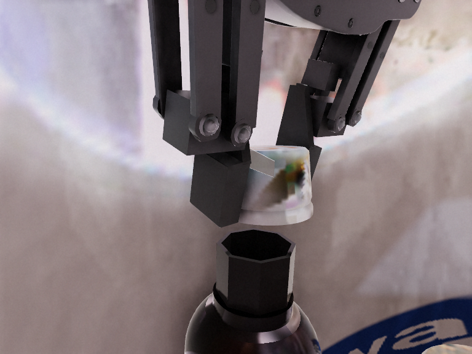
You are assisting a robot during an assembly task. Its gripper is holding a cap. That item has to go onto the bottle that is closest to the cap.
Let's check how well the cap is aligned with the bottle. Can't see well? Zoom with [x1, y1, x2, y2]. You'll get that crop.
[150, 130, 330, 310]
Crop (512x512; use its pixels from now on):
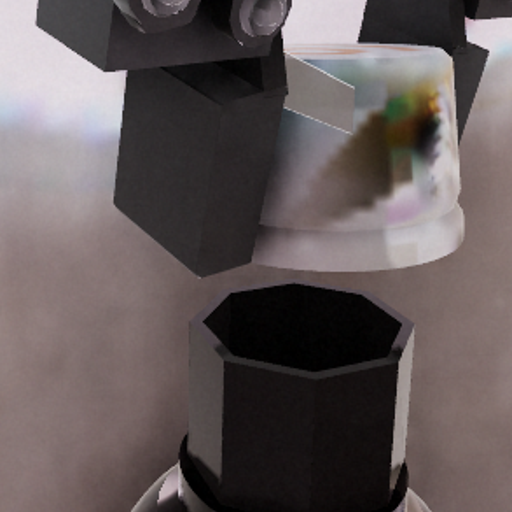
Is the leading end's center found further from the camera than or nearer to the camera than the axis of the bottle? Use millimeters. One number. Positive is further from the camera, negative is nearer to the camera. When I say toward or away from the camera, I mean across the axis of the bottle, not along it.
3
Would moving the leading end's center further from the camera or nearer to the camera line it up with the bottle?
Nearer
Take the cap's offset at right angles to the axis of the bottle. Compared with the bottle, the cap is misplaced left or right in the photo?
Right
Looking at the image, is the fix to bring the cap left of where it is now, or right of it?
The fix is to bring it left.
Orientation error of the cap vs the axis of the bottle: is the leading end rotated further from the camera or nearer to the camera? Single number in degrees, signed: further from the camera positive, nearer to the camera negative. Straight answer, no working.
-3
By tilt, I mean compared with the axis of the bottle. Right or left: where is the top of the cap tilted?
left
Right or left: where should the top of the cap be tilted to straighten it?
right
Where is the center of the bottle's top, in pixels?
(304, 322)
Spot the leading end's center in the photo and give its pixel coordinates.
(325, 230)
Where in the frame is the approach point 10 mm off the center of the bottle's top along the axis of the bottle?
(307, 241)
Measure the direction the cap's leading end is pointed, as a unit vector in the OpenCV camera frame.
[0.03, 0.99, 0.17]
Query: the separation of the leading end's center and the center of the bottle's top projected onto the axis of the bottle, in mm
11
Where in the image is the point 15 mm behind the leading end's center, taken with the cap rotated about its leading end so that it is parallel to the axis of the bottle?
(331, 104)
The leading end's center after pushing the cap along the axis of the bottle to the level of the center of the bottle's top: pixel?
(321, 314)
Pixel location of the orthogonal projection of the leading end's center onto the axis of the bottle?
(307, 237)
